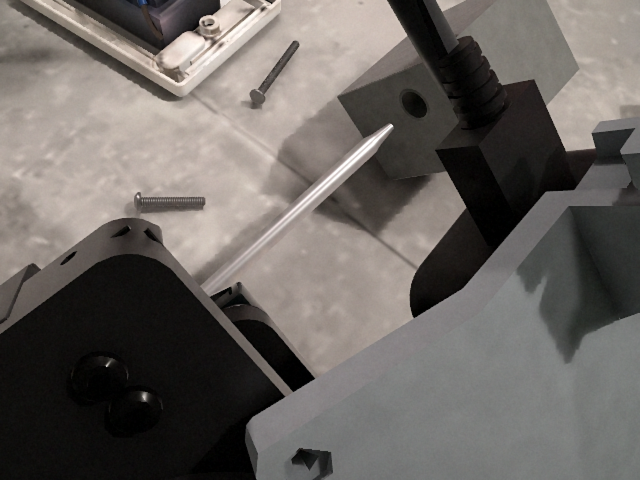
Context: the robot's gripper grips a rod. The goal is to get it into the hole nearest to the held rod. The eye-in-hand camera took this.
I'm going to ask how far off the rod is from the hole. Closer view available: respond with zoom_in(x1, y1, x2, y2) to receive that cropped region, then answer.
zoom_in(330, 60, 450, 180)
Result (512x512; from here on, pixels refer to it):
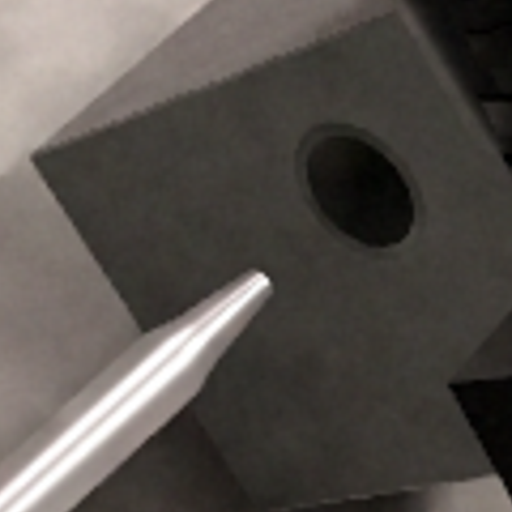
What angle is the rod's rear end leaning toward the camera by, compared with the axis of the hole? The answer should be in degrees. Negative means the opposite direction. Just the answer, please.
-8
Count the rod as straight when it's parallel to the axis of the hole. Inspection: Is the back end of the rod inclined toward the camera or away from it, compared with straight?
The back end is inclined 8° away from the camera.
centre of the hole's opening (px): [359, 191]
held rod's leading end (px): [259, 282]
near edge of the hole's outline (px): [391, 161]
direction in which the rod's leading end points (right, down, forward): [0.70, -0.66, 0.27]
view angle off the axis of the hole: 51 degrees
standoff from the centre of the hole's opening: 12 mm
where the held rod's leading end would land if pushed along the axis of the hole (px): [358, 189]
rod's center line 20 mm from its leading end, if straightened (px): [89, 443]
